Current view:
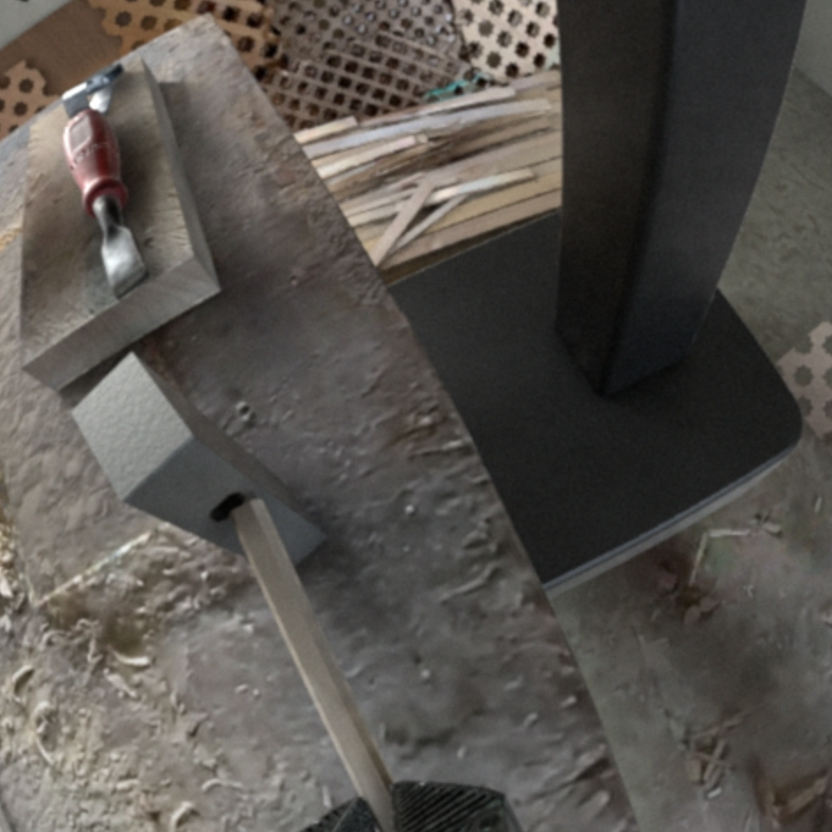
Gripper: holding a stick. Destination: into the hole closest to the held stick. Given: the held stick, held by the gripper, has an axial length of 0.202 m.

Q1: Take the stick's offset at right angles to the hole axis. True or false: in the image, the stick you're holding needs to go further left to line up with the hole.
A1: True
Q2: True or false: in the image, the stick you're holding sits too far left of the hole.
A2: False
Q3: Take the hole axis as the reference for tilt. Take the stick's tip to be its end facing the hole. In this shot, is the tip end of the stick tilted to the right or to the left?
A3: It's tilted to the right.
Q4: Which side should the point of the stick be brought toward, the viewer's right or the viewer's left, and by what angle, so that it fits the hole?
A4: The viewer's left, 13°
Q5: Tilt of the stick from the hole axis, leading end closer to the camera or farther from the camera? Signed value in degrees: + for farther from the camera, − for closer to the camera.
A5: -13
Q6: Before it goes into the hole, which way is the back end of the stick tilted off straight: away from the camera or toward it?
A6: The back end is tilted 13° away from the camera.
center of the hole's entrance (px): x=227, y=507
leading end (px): x=245, y=507
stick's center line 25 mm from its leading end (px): x=279, y=582
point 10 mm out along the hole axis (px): x=245, y=531
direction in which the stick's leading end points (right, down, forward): [-0.42, -0.85, 0.31]
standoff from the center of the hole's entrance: 2.7 mm
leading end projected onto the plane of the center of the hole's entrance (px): x=241, y=501
